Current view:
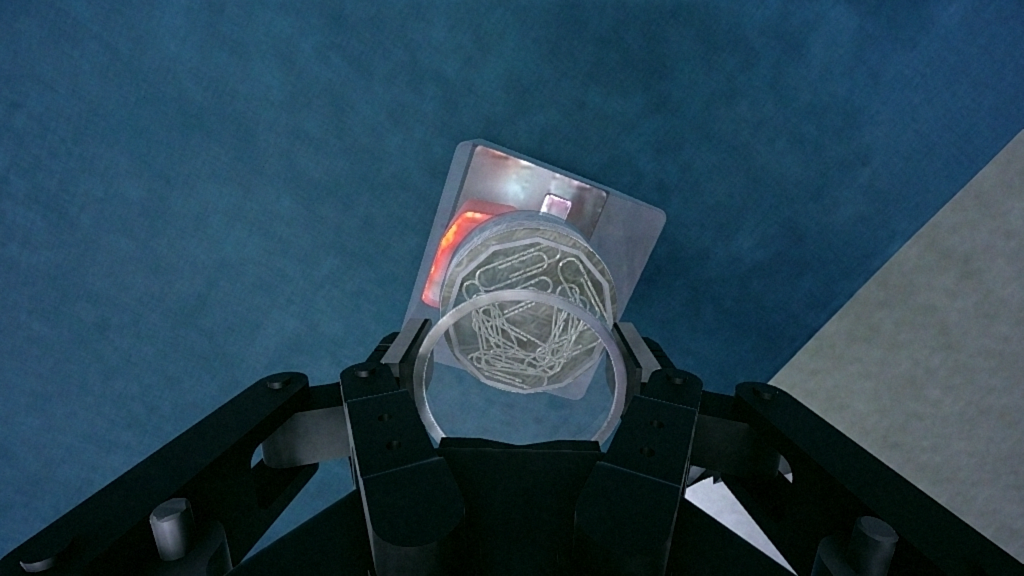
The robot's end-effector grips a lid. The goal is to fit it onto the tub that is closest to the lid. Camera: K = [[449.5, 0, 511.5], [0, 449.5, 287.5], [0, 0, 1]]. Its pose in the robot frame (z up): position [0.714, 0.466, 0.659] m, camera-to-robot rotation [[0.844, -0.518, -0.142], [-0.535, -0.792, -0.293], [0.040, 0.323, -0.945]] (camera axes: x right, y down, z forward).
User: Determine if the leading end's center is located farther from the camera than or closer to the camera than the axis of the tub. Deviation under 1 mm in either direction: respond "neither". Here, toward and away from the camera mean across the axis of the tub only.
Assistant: Farther

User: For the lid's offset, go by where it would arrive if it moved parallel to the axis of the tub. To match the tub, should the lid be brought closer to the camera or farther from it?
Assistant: Closer

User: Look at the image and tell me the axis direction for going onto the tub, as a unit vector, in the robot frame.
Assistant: [0.00, 0.00, -1.00]

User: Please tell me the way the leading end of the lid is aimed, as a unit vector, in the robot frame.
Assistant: [0.05, -0.03, -1.00]

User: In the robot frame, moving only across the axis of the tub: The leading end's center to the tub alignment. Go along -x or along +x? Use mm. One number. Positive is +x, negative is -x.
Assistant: +9.9

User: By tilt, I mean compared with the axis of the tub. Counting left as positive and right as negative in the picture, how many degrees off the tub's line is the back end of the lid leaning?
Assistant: 3.5°

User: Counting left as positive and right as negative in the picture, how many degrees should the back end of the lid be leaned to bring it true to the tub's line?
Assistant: -3.5°
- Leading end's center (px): [519, 370]
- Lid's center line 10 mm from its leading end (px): [519, 387]
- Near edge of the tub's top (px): [518, 238]
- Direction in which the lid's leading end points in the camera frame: [0.02, -0.33, 0.95]
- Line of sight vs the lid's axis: 29.3 degrees
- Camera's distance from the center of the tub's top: 14.6 cm
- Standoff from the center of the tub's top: 10.2 mm
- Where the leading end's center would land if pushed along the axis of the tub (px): [518, 355]
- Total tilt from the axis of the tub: 3.5 degrees
